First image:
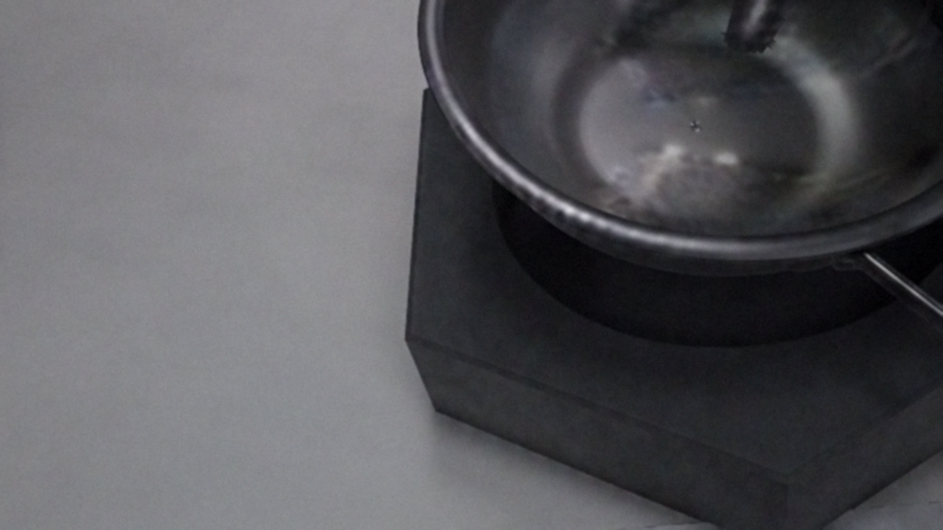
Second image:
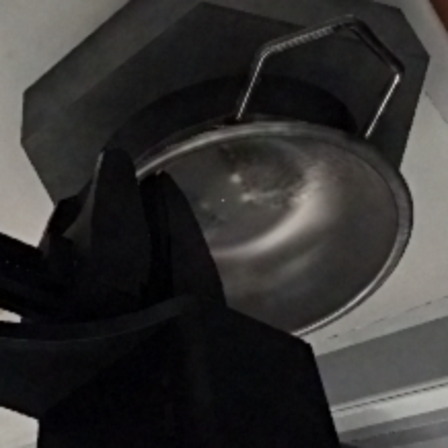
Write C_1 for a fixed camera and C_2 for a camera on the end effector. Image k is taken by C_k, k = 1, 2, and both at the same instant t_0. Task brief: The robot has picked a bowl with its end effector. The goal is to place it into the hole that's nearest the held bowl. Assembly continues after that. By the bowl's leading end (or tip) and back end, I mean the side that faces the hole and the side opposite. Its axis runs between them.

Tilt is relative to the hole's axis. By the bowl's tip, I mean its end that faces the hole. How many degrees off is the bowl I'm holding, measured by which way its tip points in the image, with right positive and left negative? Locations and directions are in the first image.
-9°

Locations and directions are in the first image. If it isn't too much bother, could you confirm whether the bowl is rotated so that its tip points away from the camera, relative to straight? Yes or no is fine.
Yes

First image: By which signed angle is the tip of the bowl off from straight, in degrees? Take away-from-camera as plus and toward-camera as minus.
+6°

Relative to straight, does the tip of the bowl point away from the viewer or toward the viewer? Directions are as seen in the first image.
away

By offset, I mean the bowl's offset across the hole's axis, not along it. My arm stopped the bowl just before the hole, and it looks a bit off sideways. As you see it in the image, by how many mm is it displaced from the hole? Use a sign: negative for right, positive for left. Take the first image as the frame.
+4.1 mm

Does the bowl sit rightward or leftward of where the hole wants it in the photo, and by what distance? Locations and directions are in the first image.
Leftward, 4.1 mm

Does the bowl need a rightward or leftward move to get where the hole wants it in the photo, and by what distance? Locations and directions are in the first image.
Rightward, 4.1 mm

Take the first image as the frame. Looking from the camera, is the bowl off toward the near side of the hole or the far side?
Far side
